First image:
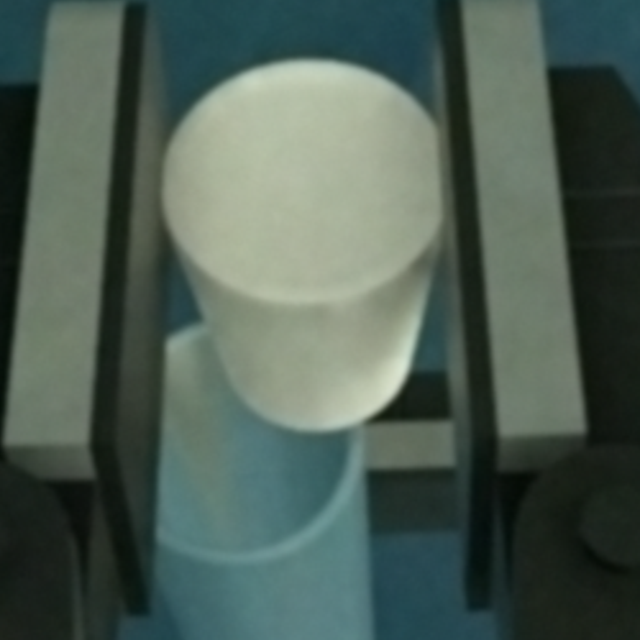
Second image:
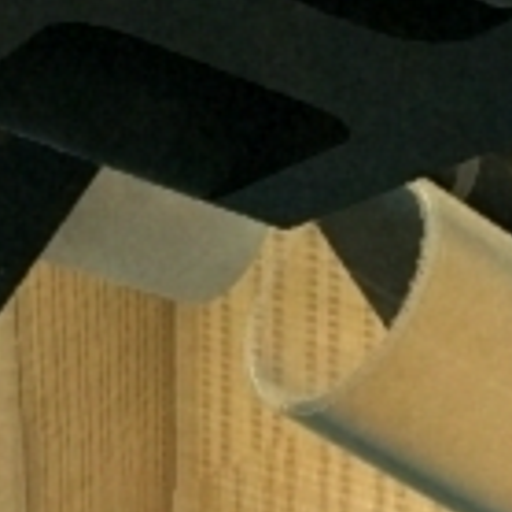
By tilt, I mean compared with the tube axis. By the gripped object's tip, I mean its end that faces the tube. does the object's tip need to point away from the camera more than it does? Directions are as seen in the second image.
yes
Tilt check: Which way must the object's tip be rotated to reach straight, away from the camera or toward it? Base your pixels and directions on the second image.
The tip must be rotated 6° away from the camera.
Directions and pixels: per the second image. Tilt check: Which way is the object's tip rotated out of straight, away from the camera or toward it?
The tip is rotated 6° toward the camera.
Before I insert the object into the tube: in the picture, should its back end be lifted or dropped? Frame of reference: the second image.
Lifted
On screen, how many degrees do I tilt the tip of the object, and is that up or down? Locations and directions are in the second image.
7°, down
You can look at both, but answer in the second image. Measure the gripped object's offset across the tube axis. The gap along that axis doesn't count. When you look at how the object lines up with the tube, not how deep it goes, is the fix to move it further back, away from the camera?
No
